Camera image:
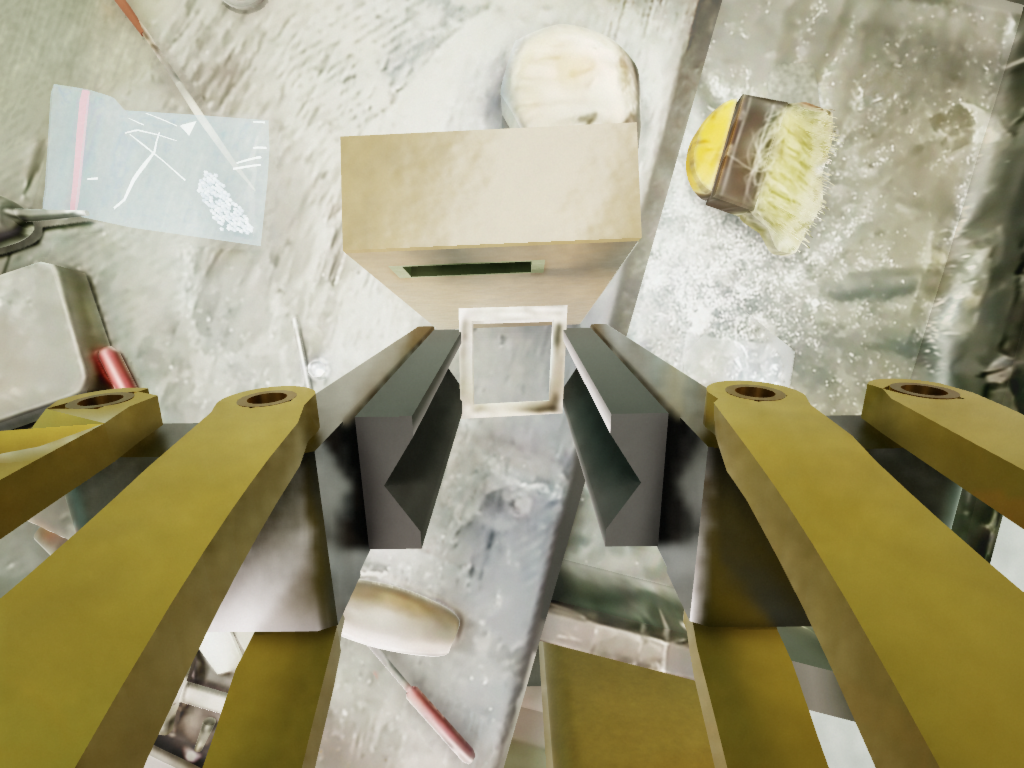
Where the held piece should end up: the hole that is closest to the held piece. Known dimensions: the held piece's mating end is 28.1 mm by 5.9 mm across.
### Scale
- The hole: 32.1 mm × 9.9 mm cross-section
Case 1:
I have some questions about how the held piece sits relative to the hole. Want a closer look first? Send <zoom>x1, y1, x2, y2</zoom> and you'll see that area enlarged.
<zoom>320, 170, 660, 510</zoom>
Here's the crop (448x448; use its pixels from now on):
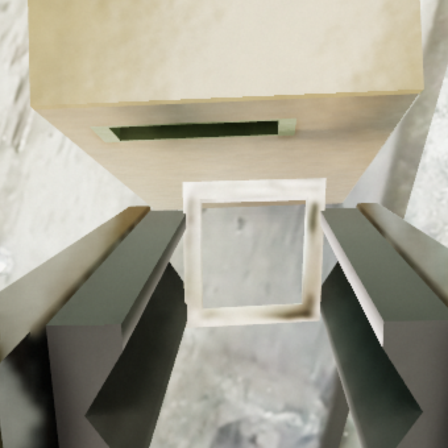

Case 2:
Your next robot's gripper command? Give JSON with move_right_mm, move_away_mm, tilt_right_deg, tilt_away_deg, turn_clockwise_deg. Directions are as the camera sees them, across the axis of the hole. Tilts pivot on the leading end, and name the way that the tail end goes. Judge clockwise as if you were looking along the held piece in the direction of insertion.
{"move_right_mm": -11.1, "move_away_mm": -2.5, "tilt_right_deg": 0, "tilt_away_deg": -2, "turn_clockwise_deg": -2}
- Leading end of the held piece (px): (254, 182)
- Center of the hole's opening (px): (196, 131)
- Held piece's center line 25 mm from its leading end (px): (257, 308)
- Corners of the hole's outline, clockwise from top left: (108, 127), (278, 120), (278, 134), (120, 140)
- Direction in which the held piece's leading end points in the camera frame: [-0.03, -1.00, 0.00]
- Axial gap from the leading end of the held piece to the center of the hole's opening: 9.9 mm
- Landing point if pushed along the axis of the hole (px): (252, 133)
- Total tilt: 2 degrees
